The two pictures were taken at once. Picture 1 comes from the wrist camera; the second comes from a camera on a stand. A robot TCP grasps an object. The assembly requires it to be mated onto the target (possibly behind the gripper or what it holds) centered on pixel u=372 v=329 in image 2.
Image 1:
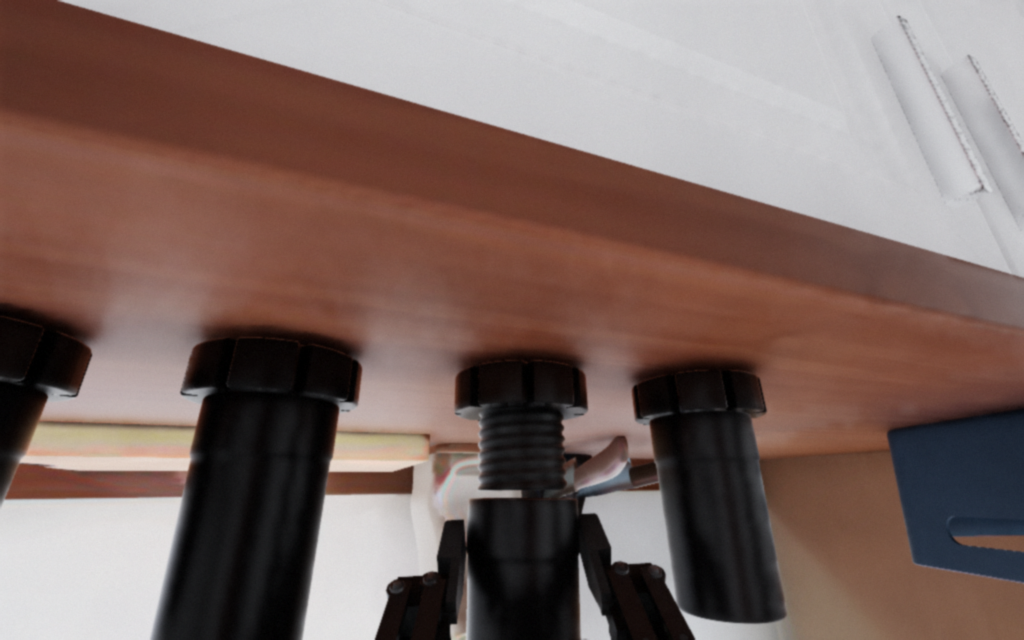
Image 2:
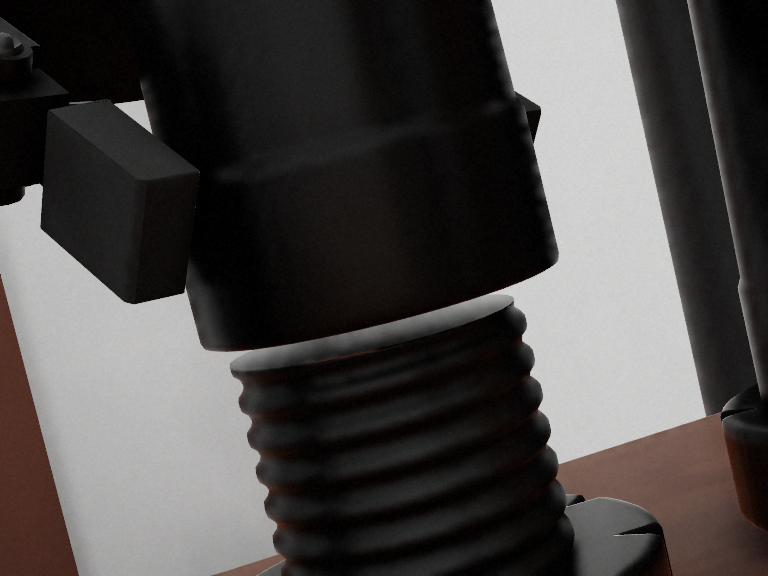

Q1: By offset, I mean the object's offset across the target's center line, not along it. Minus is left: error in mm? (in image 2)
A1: 1.8 mm
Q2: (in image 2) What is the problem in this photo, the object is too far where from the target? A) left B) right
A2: B
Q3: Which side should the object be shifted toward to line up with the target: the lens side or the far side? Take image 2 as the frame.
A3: the far side
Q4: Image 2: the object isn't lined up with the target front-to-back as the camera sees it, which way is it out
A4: forward, toward the camera
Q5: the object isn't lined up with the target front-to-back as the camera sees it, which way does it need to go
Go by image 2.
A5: back, away from the camera
